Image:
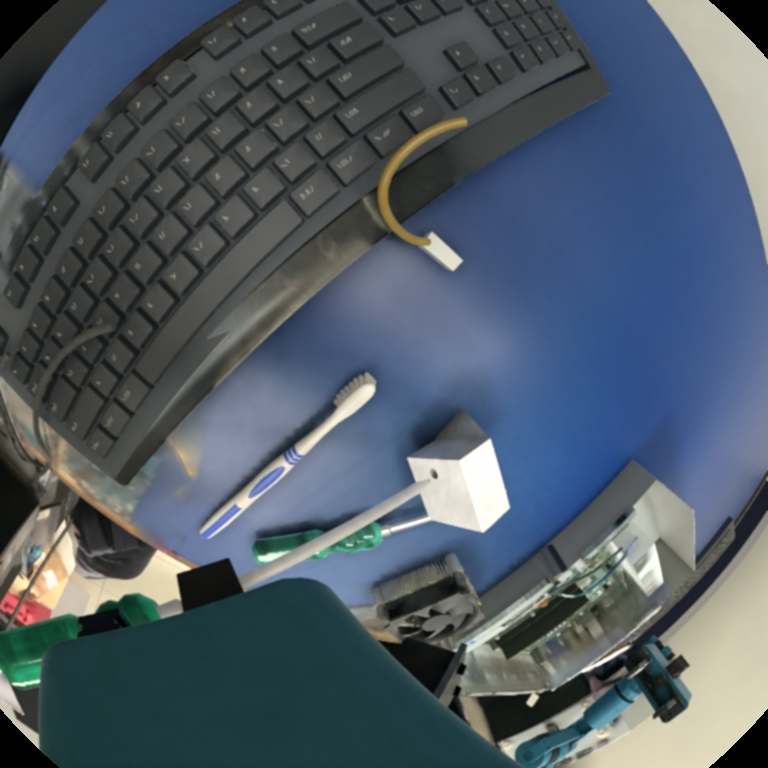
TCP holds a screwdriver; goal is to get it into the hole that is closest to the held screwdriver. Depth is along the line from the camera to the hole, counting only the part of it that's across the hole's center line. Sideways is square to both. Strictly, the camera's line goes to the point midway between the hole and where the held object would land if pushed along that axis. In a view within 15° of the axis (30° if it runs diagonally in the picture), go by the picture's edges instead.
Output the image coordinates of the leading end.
(430, 480)

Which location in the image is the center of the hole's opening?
(433, 473)

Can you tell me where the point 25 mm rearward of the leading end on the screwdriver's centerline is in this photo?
(398, 499)

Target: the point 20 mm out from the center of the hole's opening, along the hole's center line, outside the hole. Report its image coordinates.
(408, 490)

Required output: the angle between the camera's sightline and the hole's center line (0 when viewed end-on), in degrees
57

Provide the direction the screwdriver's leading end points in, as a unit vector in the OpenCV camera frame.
[0.74, -0.24, 0.63]

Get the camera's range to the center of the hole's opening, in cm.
20.7 cm

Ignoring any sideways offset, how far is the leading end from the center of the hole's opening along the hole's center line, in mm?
8 mm

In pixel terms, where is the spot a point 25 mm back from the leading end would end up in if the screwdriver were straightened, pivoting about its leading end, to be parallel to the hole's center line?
(396, 501)

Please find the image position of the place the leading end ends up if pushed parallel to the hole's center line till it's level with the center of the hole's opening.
(439, 473)

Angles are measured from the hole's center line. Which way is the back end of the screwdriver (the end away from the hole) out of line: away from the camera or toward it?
Toward it

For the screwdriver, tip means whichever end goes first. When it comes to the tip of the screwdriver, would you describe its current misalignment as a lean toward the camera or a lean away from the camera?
Away

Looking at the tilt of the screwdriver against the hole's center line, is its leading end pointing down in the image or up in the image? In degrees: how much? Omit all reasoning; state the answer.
1 deg down

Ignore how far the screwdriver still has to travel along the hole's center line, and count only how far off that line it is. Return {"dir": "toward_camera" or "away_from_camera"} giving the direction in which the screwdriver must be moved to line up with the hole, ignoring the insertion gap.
{"dir": "away_from_camera"}

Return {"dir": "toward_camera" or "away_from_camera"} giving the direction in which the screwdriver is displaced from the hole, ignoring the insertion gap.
{"dir": "toward_camera"}
